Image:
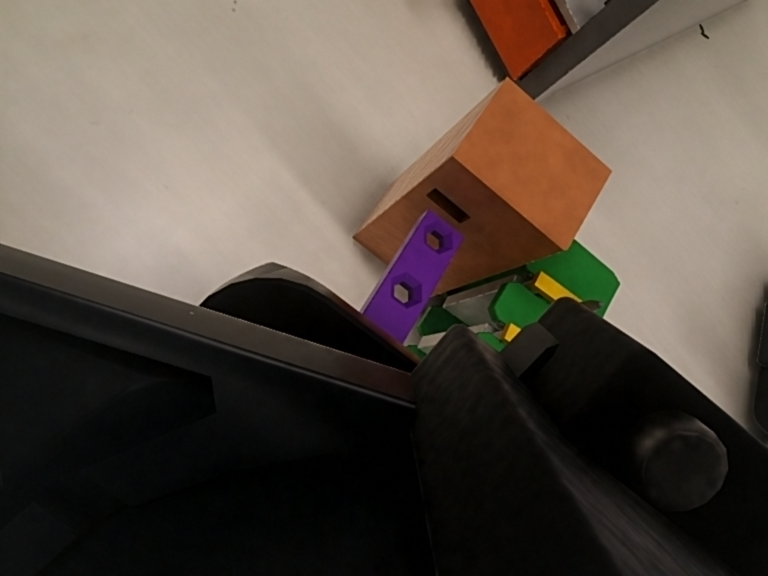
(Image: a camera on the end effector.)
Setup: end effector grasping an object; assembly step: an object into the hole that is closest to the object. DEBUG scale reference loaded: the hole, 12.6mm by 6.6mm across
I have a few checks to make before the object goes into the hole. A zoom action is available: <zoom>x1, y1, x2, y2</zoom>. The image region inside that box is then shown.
<zoom>320, 140, 560, 380</zoom>
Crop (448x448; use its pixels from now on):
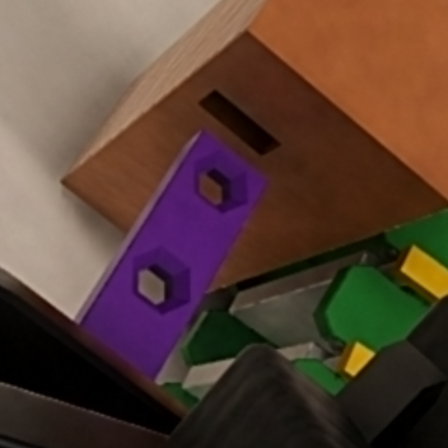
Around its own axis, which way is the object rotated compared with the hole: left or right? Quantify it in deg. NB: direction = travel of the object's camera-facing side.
left, 1°
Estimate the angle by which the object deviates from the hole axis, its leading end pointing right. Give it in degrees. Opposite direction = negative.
-2
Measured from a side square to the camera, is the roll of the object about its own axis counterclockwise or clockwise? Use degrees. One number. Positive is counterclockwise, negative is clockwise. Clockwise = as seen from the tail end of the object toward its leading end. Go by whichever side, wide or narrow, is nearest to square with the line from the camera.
-12
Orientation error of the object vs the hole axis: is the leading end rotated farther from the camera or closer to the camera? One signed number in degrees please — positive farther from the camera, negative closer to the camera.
10
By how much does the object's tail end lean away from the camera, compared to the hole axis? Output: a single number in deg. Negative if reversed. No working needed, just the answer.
-10
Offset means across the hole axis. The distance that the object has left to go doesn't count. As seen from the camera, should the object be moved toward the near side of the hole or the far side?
far
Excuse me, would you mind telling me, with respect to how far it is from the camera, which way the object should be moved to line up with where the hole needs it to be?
Farther from the camera
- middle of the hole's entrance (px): (239, 123)
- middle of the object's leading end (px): (227, 162)
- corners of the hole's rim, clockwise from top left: (196, 103), (215, 89), (282, 144), (261, 156)
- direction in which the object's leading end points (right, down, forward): [0.47, -0.75, 0.47]
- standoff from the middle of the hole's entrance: 7 mm
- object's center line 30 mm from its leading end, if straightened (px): (113, 331)
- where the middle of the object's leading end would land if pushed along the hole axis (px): (252, 124)
